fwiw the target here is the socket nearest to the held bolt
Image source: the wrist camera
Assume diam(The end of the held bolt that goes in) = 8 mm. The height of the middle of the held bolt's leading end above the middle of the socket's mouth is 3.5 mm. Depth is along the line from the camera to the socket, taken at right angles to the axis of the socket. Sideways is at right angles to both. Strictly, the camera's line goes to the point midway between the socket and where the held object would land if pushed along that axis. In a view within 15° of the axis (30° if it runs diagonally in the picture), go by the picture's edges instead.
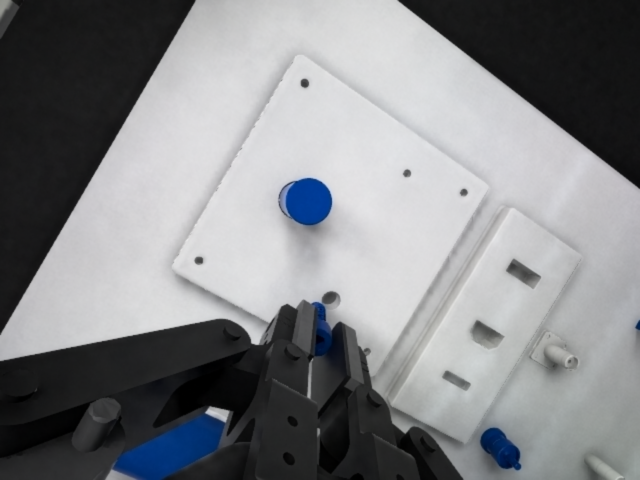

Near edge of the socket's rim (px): [326, 292]
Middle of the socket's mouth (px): [331, 300]
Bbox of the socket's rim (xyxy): [321, 291, 340, 310]
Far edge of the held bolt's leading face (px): [320, 316]
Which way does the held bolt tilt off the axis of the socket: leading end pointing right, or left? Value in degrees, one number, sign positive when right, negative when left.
12
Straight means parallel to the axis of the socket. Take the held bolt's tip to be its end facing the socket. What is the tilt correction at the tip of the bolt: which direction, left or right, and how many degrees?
Left, 12°
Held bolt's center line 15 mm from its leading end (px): [316, 325]
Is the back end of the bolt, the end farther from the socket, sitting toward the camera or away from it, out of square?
Away from it
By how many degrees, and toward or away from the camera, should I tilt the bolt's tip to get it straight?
4 degrees, away from the camera.
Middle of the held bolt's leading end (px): [316, 309]
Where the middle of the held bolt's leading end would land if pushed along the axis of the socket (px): [315, 307]
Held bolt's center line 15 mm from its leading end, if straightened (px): [321, 320]
